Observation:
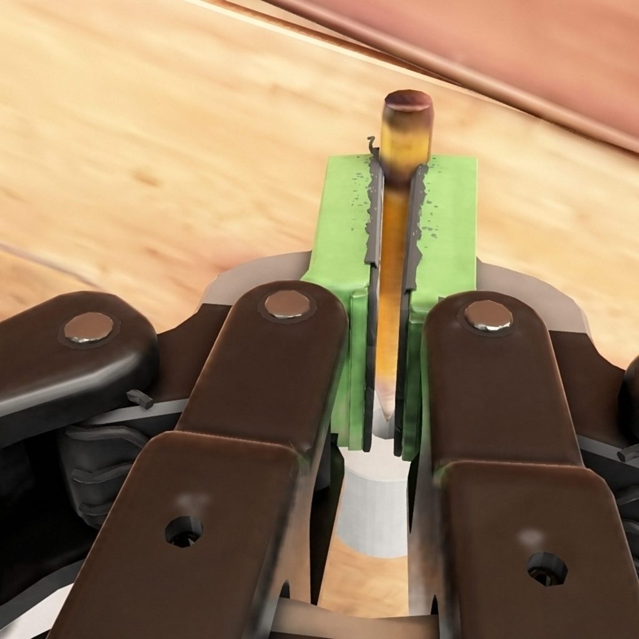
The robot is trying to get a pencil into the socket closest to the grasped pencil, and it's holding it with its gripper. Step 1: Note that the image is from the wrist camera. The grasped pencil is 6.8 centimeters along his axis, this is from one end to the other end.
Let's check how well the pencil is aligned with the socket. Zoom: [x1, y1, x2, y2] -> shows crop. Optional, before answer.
[240, 300, 490, 550]
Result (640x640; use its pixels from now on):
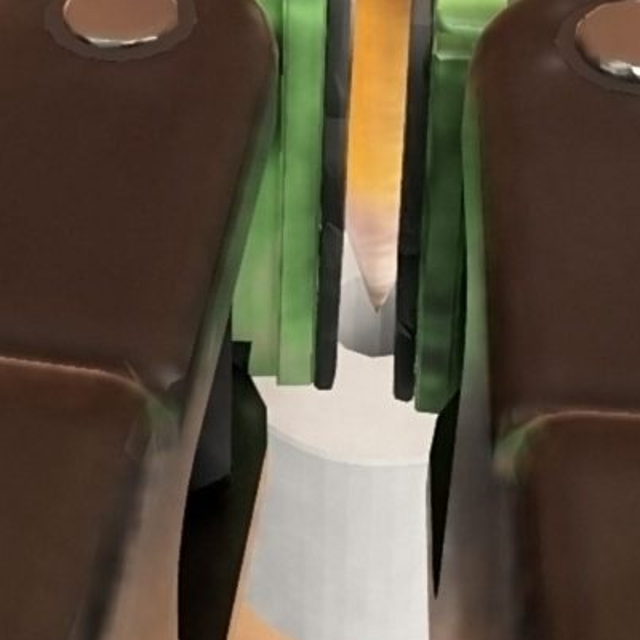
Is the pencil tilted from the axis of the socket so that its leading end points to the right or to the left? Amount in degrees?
1° left
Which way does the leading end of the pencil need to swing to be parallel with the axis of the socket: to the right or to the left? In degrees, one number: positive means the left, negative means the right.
-1
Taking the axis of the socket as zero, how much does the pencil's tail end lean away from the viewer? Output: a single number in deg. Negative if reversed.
1
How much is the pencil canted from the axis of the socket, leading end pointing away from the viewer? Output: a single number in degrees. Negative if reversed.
-1
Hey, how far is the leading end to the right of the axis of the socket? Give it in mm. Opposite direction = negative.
-0.1
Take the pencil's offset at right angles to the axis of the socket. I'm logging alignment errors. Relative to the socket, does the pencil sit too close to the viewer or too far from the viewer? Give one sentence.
It sits too close to the viewer.
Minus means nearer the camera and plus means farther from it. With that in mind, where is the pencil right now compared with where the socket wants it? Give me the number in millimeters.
-7.4 mm
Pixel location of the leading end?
[376, 313]
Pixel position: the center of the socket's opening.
[377, 314]
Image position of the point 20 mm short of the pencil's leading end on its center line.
[387, 129]
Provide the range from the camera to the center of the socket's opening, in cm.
16.3 cm
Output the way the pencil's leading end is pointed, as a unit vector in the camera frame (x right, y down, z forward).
[0.02, 0.73, 0.69]
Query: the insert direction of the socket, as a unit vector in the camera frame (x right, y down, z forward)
[0.04, 0.71, 0.70]
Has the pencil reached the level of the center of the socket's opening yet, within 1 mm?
No
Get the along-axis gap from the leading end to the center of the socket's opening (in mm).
9.6
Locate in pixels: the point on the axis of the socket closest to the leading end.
[380, 238]
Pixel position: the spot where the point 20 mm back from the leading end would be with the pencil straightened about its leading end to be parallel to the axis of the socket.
[383, 132]
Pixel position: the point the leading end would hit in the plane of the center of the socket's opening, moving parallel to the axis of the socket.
[373, 389]
